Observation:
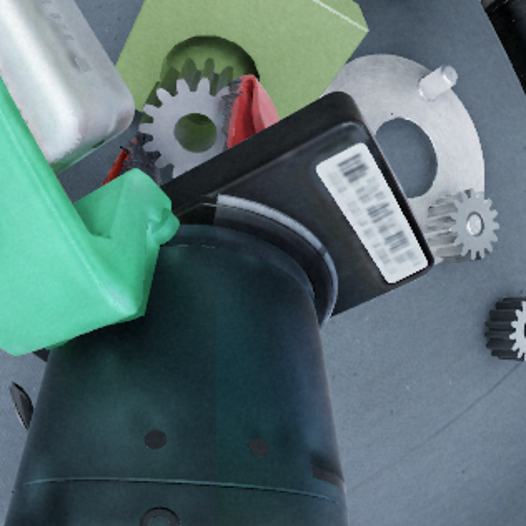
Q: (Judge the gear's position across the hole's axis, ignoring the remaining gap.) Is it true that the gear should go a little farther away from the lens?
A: No
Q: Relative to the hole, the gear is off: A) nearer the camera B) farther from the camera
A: B
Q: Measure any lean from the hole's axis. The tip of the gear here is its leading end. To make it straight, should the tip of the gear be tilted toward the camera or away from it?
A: The tip should be tilted 11.9° toward the camera.
